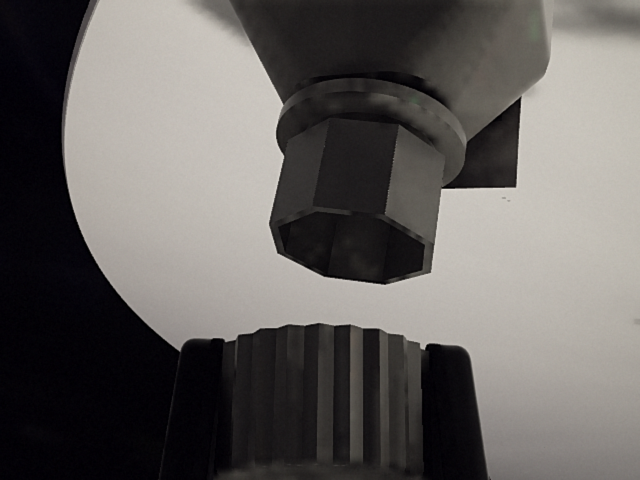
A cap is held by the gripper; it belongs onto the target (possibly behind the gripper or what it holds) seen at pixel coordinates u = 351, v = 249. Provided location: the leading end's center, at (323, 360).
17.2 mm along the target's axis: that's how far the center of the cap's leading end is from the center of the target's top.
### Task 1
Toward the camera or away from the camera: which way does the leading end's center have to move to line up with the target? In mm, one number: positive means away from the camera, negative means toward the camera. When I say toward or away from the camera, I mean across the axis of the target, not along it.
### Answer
-4.8

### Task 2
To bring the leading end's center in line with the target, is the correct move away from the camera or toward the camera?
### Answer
Toward

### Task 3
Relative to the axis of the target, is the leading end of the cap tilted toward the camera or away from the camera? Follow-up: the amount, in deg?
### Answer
Away, 1°

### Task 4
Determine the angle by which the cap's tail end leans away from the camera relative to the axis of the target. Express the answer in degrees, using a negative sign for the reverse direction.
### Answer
-1

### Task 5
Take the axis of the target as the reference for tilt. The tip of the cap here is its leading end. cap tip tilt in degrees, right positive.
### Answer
-9

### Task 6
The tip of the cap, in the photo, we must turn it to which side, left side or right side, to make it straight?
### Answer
right

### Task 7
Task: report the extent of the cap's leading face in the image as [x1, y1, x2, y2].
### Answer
[216, 322, 430, 389]

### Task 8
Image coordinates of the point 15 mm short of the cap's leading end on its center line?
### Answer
(321, 458)

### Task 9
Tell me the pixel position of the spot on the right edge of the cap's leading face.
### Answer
(429, 363)

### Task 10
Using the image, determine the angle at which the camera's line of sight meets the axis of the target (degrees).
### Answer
65°

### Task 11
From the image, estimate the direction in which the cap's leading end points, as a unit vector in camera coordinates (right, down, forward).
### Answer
[0.02, -0.89, 0.45]

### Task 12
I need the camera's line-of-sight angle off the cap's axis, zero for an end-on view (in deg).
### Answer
72°

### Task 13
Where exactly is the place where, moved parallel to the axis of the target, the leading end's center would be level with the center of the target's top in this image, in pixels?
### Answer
(341, 260)
